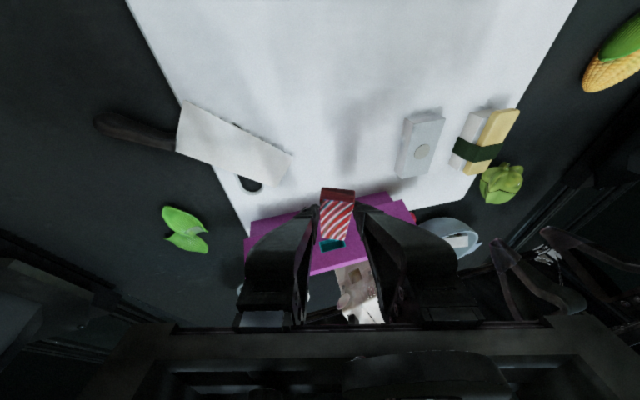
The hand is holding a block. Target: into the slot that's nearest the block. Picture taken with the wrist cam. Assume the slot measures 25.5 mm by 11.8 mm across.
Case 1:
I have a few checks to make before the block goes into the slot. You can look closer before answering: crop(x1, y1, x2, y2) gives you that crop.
crop(280, 160, 380, 260)
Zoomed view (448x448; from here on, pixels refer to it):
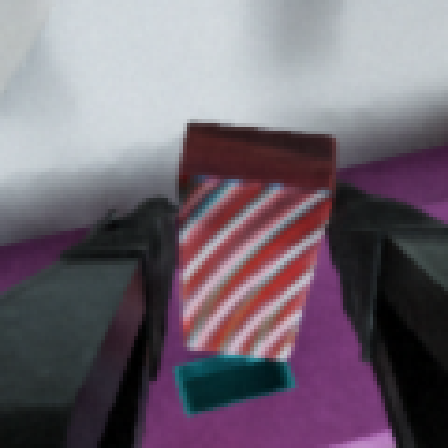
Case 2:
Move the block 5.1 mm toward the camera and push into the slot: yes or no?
No. Roll the block 22.3 deg counterclockwise, as seen from its rear end. Then make that move, and slide it straight in.
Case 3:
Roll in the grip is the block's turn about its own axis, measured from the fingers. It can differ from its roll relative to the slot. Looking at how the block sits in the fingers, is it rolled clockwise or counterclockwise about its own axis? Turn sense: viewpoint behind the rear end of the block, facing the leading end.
clockwise
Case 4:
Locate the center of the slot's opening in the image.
(234, 377)
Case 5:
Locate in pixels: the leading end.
(237, 333)
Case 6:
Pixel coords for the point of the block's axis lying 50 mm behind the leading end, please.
(249, 231)
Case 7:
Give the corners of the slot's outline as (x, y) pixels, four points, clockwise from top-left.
(178, 368), (276, 342), (291, 386), (190, 413)
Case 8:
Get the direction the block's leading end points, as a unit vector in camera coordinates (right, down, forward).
[0.01, 0.53, 0.85]
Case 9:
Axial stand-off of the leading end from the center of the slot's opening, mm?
Can't tell exactly from this far: about 1 to 24 mm. A closer look would help.
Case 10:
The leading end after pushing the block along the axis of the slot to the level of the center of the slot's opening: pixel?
(236, 357)
